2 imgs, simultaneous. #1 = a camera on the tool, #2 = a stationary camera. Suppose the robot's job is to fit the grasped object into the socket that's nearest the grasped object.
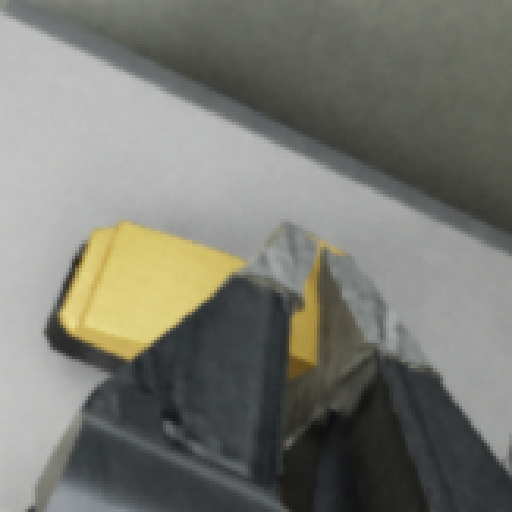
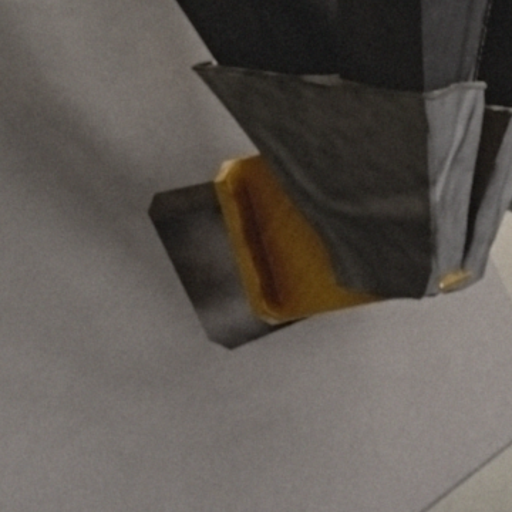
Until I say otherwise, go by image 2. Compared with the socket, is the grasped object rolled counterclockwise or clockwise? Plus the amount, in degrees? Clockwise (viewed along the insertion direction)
0°

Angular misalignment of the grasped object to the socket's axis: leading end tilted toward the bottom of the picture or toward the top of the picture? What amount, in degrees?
up, 12°

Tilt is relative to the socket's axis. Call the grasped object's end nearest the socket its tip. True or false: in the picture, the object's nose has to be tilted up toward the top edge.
False

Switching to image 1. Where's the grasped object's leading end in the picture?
[178, 321]

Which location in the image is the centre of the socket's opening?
[165, 330]

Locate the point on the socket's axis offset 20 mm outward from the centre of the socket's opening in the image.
[200, 308]

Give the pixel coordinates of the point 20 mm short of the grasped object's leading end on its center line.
[233, 269]

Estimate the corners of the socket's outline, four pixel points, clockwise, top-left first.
[85, 231], [283, 318], [243, 428], [38, 344]

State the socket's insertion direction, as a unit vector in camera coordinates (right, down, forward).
[-0.29, 0.18, 0.94]

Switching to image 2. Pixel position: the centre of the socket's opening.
[274, 246]

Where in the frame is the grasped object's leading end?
[325, 220]

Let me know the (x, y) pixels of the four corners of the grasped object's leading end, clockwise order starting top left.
[206, 165], [383, 128], [420, 263], [254, 330]

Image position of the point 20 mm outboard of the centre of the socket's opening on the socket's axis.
[403, 176]

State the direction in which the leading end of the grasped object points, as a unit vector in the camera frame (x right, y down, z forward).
[-0.87, 0.17, 0.47]

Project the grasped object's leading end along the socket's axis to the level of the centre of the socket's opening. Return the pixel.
[275, 247]

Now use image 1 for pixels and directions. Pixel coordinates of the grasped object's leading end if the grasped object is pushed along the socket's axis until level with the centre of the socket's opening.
[165, 329]
